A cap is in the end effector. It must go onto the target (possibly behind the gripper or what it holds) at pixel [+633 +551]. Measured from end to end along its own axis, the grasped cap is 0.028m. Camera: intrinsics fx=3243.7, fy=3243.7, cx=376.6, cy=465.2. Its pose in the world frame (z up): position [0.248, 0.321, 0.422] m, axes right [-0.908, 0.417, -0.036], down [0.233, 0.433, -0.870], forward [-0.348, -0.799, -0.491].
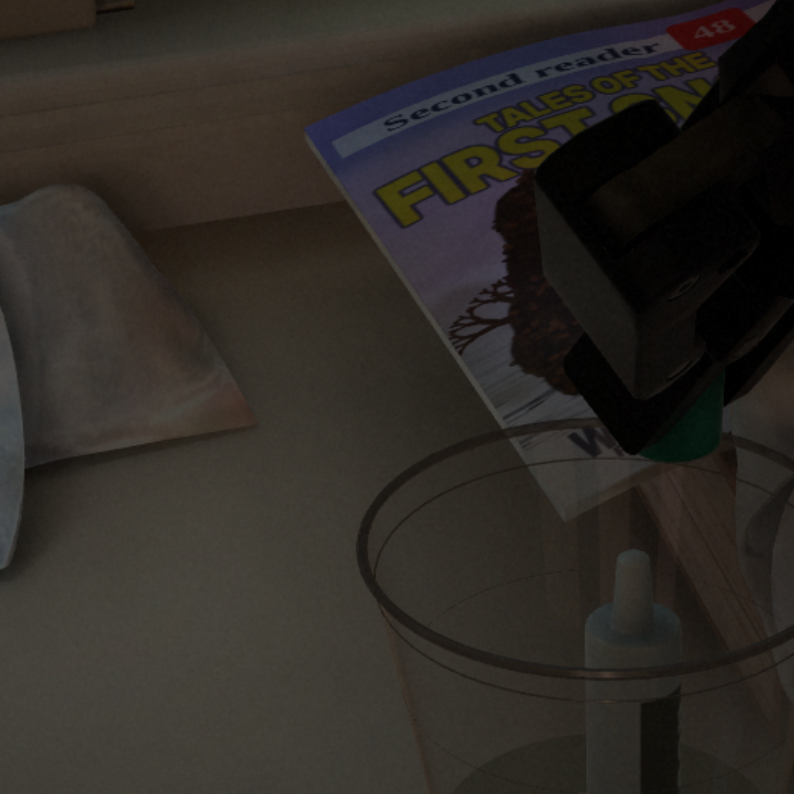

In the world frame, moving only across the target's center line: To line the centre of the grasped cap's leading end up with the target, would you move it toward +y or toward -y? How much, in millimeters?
-y, 6.8 mm
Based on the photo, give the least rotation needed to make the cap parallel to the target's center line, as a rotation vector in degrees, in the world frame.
[-2, 0, 0]
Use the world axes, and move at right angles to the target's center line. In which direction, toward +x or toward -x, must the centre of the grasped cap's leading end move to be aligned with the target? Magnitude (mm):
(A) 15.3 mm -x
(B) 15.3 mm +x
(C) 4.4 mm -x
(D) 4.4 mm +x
D
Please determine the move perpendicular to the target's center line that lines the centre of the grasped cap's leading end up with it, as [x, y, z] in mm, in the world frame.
[4.4, -6.8, 0.0]
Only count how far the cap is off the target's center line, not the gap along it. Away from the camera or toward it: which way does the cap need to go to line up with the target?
away
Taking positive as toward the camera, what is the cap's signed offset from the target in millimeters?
+3.8 mm
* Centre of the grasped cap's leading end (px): x=673, y=440
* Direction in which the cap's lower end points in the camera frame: [0.06, 0.88, 0.47]
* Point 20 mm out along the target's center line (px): x=633, y=457
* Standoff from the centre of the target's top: 25.6 mm
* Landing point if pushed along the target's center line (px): x=672, y=562
